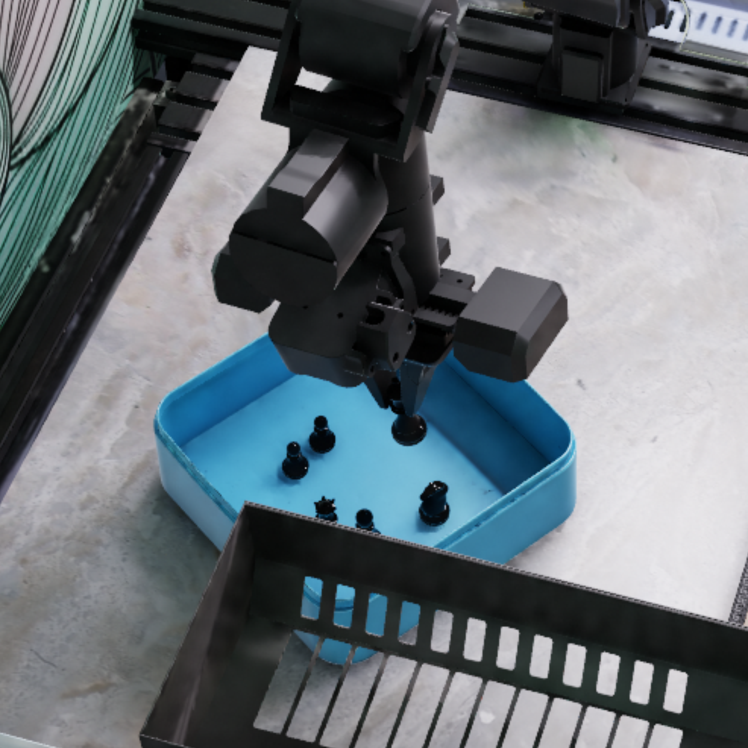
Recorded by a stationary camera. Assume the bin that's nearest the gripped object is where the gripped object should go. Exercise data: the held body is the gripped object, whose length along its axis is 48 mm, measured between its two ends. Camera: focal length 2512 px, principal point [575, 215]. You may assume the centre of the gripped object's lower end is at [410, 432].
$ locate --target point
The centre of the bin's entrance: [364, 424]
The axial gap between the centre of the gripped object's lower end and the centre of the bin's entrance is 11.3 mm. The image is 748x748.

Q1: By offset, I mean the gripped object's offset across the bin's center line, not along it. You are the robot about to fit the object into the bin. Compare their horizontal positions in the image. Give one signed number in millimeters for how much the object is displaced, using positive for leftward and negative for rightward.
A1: -25 mm
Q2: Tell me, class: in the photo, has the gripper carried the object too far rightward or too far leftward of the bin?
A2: It has carried it too far rightward.
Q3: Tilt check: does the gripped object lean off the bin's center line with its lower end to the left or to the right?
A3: right
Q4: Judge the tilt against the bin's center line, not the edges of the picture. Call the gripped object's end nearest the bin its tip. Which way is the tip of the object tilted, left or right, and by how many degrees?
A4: Right, 8 degrees
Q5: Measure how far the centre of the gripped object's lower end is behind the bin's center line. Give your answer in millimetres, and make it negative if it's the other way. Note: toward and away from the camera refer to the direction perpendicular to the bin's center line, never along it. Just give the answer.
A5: -16
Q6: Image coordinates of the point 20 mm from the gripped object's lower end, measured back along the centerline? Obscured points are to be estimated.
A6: [403, 410]
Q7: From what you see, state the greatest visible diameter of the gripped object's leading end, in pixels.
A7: 36
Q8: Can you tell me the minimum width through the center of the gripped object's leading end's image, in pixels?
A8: 28
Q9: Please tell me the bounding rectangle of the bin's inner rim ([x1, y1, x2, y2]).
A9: [142, 256, 587, 613]
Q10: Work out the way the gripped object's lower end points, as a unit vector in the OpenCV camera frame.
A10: [0.12, 0.67, 0.73]
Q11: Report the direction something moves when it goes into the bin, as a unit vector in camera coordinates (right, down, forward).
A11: [-0.02, 0.67, 0.74]
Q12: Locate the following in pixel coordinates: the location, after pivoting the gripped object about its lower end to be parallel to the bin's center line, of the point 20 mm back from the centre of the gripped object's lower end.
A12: [409, 410]
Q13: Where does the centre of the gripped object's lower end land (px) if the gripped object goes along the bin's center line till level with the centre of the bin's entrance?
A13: [410, 444]
